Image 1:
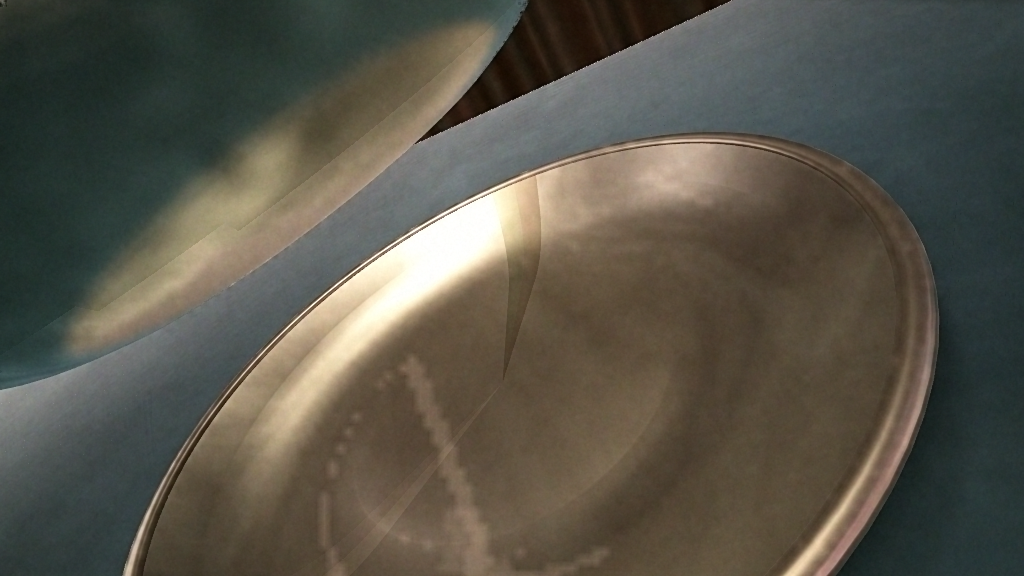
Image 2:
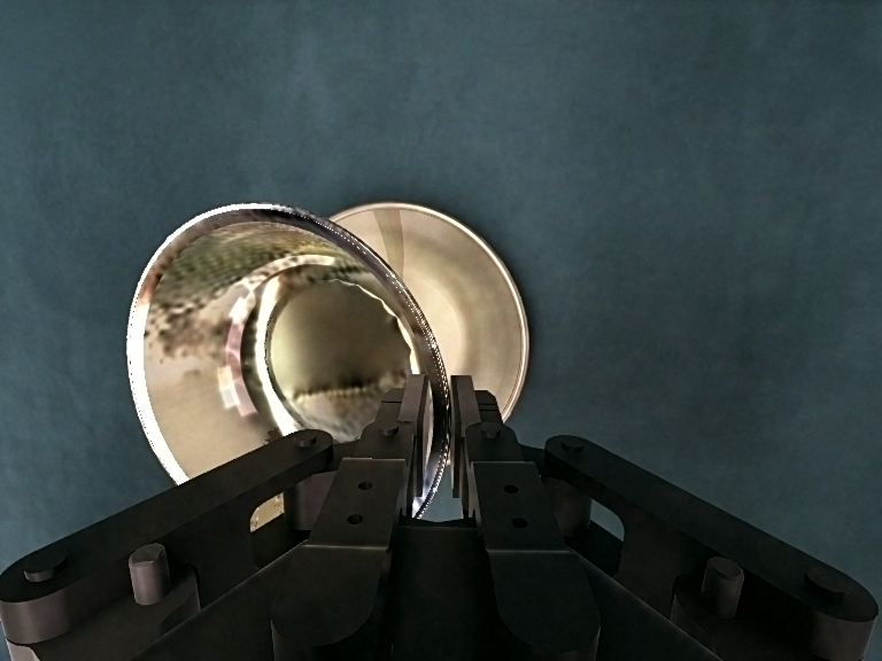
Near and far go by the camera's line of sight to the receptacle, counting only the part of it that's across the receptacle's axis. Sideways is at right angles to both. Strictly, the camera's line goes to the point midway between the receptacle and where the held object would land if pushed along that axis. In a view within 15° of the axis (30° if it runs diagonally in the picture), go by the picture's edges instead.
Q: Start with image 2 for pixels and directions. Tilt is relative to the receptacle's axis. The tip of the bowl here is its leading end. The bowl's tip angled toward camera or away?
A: toward
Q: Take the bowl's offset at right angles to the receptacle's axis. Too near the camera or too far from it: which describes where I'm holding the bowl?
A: Too far from it.
